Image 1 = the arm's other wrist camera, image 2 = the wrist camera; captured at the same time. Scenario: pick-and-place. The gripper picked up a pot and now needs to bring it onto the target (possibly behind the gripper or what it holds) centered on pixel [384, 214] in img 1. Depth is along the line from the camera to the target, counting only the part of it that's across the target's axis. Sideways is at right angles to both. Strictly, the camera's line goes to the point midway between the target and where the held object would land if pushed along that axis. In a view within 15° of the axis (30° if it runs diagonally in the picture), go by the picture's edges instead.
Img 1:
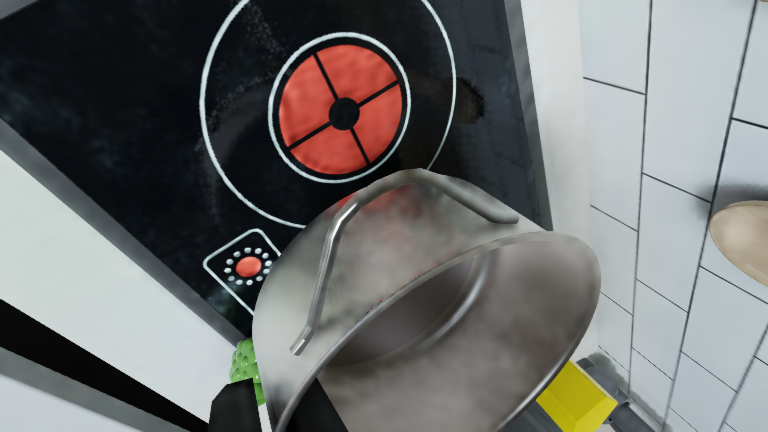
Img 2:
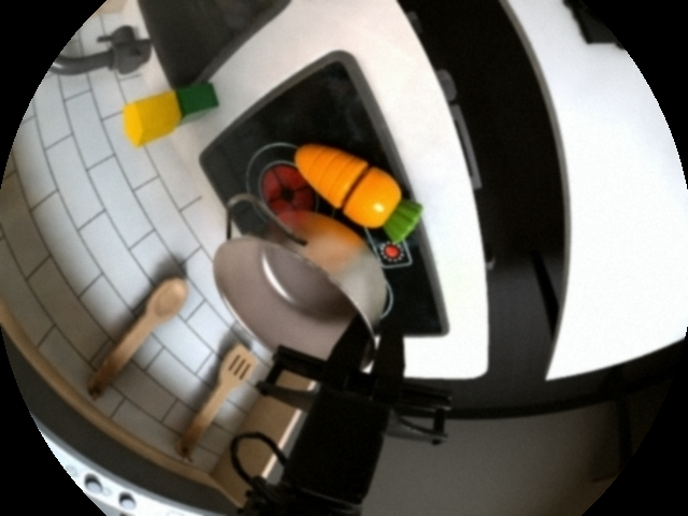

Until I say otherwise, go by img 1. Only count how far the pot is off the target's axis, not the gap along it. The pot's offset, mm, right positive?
-20.4 mm
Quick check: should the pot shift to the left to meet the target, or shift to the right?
It should shift to the right.
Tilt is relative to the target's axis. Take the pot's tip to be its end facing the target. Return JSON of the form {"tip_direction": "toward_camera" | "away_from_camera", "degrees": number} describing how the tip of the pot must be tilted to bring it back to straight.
{"tip_direction": "away_from_camera", "degrees": 4}
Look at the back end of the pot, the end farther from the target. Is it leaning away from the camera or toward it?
Away
